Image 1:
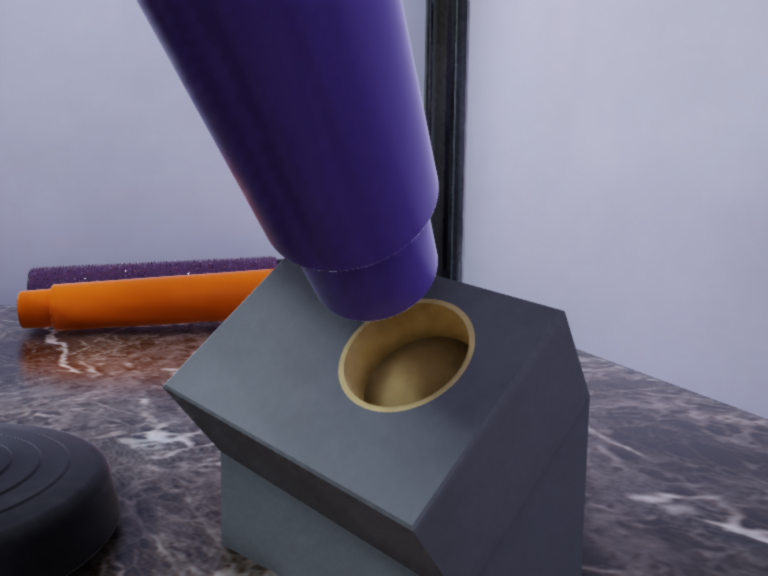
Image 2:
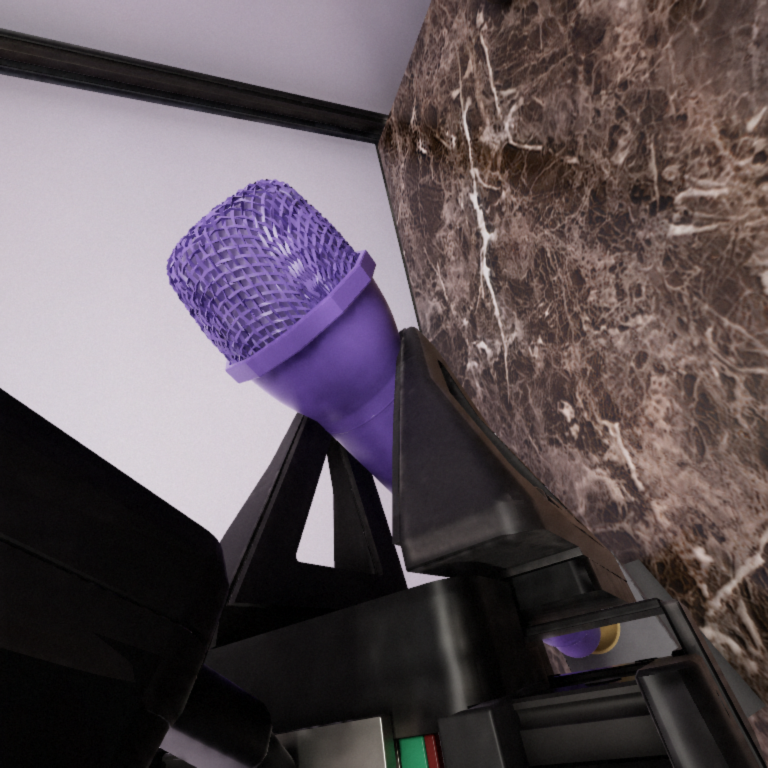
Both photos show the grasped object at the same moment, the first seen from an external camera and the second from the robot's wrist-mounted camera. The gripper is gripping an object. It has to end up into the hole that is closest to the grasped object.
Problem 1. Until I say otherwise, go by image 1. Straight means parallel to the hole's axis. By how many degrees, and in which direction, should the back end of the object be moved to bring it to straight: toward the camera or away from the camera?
13°, away from the camera
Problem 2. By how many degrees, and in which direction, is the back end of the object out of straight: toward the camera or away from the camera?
13°, toward the camera
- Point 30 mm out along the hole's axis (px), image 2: (570, 609)
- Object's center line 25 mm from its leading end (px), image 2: (554, 606)
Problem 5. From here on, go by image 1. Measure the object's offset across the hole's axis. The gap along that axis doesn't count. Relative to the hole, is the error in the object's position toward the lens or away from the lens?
Away from the lens
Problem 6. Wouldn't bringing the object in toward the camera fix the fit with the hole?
Yes
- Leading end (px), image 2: (574, 630)
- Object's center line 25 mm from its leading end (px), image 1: (343, 181)
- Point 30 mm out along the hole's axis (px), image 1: (347, 243)
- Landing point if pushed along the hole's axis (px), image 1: (403, 325)
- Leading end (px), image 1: (375, 270)
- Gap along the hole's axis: 16 mm
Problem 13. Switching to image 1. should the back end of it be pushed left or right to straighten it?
left
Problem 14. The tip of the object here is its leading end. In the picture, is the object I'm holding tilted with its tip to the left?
Yes
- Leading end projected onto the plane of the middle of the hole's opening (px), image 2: (584, 635)
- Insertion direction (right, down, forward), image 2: [0.60, 0.54, 0.59]
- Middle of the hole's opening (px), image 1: (405, 352)
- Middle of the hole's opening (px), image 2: (589, 621)
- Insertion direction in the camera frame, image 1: [0.35, 0.68, 0.64]
